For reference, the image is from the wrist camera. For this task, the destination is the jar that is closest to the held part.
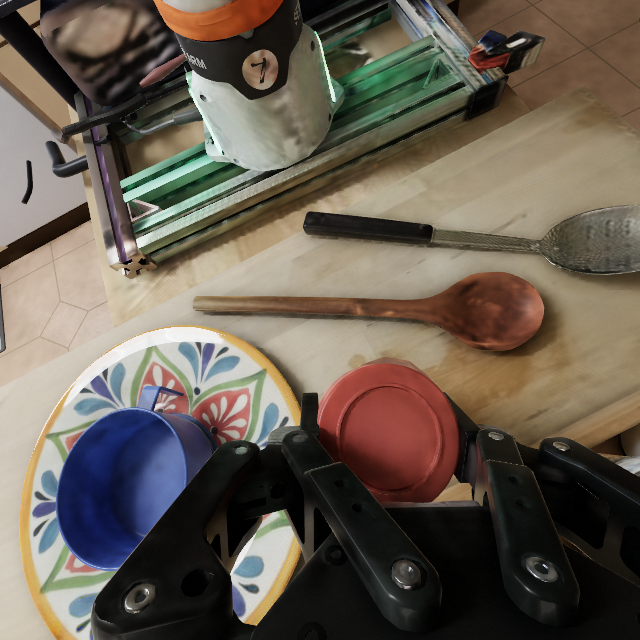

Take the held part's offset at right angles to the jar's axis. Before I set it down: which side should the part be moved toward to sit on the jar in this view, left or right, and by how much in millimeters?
Right, 4.9 millimeters

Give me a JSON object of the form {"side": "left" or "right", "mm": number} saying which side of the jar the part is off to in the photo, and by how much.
{"side": "left", "mm": 4.9}

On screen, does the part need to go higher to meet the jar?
Yes

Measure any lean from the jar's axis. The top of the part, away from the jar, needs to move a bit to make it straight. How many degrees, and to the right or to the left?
13° to the left

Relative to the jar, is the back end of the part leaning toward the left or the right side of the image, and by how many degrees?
Toward the right side, 13 degrees

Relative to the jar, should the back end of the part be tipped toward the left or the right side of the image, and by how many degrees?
Toward the left side, 13 degrees

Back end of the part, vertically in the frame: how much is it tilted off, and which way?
7°, down

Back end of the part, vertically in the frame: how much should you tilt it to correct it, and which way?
7°, up

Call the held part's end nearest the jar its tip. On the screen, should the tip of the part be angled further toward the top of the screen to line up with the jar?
No
